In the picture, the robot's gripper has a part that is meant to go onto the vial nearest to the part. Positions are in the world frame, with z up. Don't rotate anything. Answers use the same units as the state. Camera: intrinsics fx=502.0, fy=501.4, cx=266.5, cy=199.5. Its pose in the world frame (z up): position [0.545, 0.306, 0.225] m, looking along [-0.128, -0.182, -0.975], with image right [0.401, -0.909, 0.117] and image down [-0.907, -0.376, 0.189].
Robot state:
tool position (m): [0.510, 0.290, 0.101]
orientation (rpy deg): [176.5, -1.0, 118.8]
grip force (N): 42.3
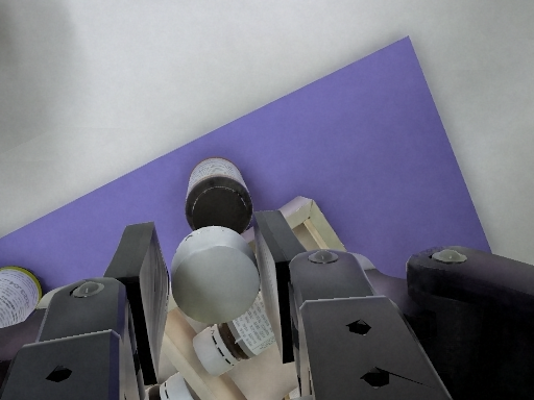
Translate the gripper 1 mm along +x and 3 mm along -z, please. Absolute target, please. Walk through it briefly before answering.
Now at [0.510, 0.290, 0.101]
Move by [0.001, 0.000, -0.003]
x: 0.510 + 0.001 = 0.511
y: 0.290 + 0.000 = 0.290
z: 0.101 - 0.003 = 0.098
Final answer: [0.511, 0.290, 0.098]
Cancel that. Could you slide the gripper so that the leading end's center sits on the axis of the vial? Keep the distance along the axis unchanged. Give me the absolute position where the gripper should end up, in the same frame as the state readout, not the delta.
[0.515, 0.289, 0.101]
